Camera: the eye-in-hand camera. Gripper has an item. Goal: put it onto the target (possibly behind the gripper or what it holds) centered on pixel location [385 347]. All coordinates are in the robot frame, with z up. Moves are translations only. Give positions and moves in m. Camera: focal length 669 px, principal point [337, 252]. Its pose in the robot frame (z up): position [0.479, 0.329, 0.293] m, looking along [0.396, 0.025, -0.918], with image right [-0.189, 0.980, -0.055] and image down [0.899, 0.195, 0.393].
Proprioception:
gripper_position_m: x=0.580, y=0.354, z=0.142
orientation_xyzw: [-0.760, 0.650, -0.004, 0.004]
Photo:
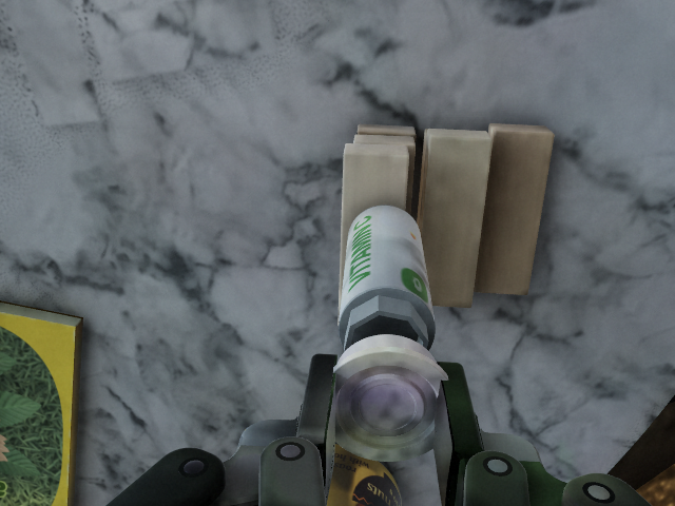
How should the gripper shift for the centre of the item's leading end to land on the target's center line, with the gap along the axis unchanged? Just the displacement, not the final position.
x=-0.005, y=-0.001, z=0.000
